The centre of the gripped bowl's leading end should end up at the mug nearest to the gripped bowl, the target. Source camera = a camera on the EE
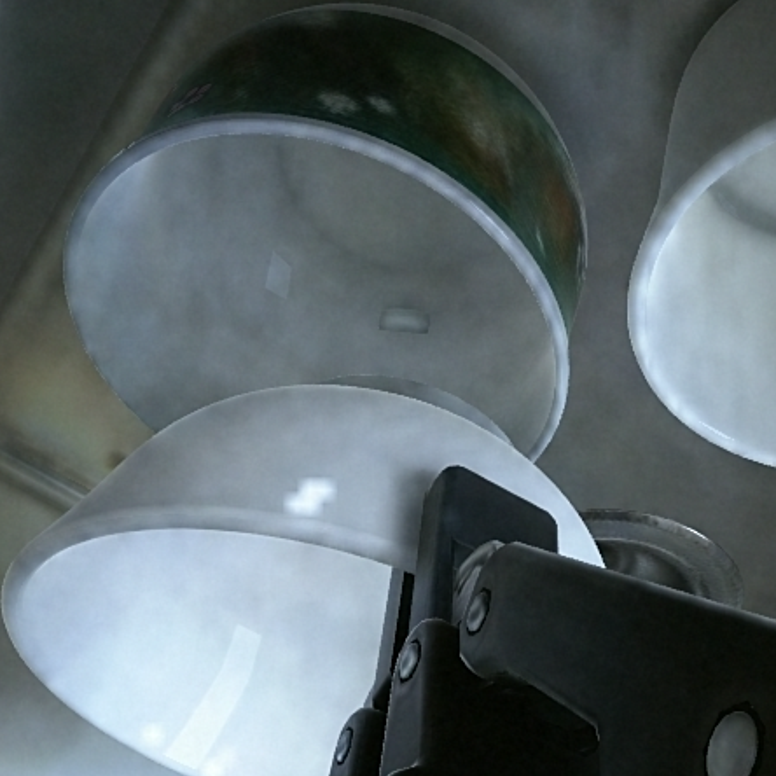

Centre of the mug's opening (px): (314, 359)
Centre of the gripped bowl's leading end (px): (399, 466)
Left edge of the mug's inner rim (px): (72, 270)
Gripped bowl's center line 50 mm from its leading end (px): (341, 647)
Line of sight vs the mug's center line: 46 degrees
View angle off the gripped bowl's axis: 52 degrees
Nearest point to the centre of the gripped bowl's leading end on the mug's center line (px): (302, 386)
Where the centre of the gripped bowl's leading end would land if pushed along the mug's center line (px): (407, 439)
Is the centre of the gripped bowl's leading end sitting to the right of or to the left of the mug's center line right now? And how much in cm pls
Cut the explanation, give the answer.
Right, 2.75 cm
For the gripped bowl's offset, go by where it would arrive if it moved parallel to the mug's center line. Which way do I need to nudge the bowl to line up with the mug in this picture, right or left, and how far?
Left, 27.5 mm
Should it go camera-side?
Yes.
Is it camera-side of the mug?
No.
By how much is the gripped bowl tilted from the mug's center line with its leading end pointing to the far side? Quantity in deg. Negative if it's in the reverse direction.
-2
